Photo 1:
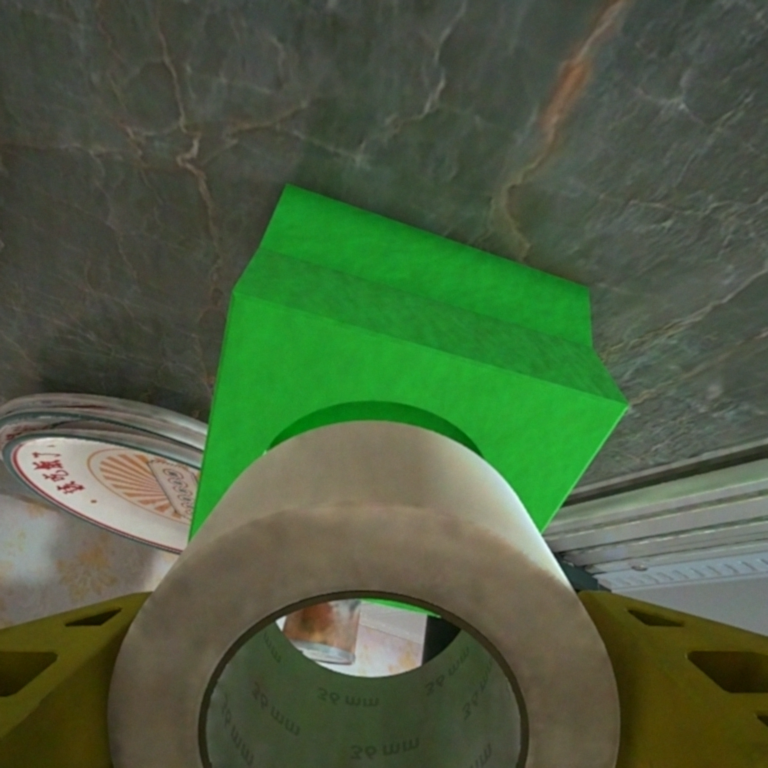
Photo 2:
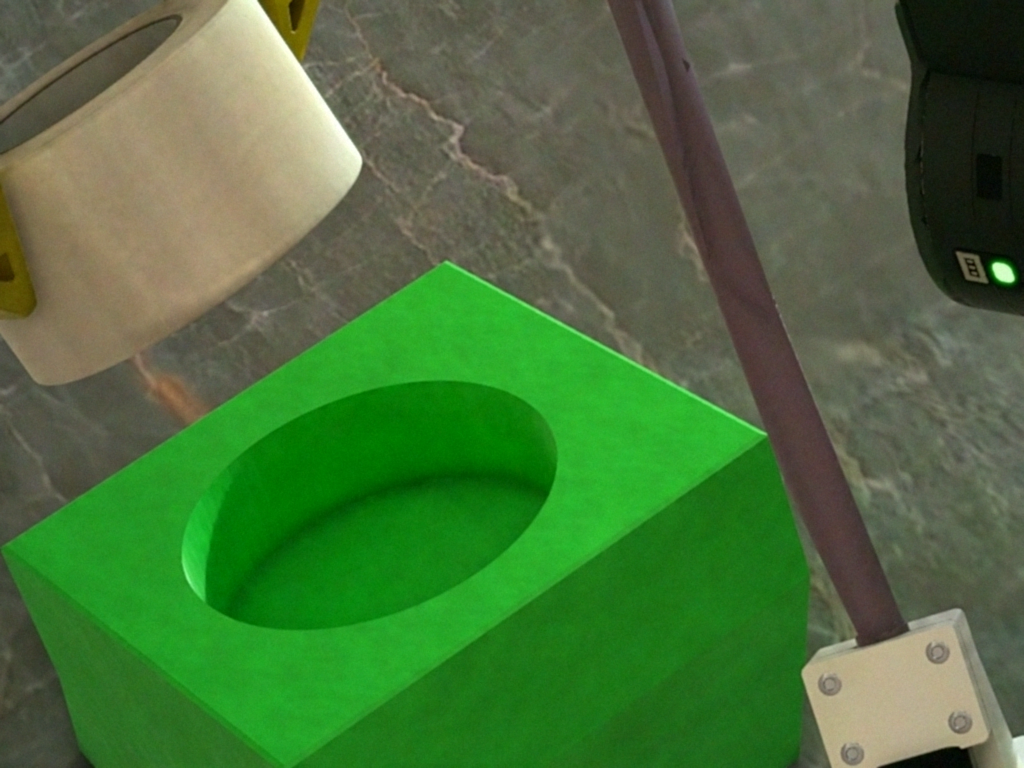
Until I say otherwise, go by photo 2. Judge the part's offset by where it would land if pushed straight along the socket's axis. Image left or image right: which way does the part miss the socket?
Image left
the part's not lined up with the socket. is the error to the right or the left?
to the left
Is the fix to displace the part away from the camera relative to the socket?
No
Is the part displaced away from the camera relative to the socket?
Yes
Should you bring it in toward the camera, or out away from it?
In toward the camera
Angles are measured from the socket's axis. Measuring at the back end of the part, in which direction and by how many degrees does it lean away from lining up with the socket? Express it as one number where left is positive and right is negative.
+13°
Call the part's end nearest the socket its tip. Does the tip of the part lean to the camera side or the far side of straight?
It leans to the camera side, by 17°.
